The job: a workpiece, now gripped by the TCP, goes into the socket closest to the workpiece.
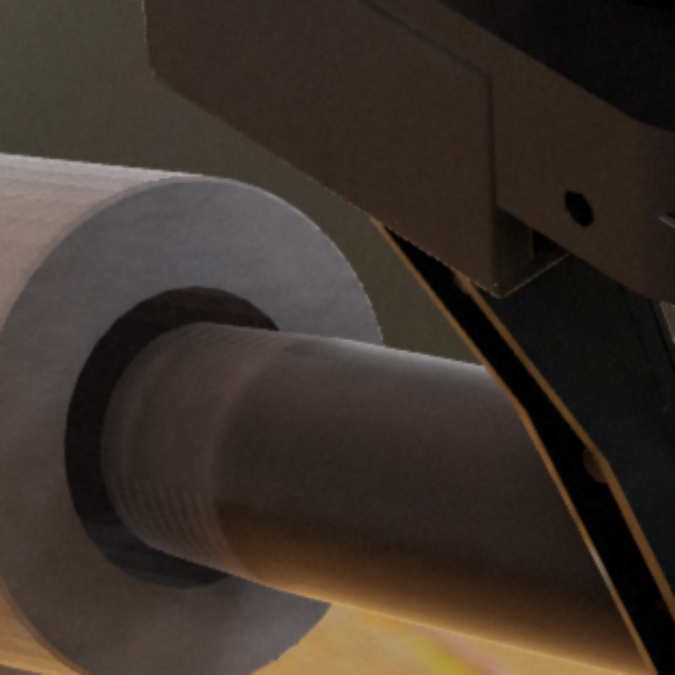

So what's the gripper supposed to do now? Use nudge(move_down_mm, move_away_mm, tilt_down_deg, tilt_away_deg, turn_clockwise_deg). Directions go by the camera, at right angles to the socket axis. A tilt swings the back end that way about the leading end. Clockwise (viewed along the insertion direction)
nudge(0.0, -0.1, -2, -1, 0)
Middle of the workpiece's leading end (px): (196, 439)
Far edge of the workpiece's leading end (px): (287, 454)
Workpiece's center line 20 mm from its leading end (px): (345, 472)
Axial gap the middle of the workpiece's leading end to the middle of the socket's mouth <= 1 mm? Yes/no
Yes
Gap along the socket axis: 0.8 mm
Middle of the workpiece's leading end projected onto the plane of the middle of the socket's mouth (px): (190, 438)
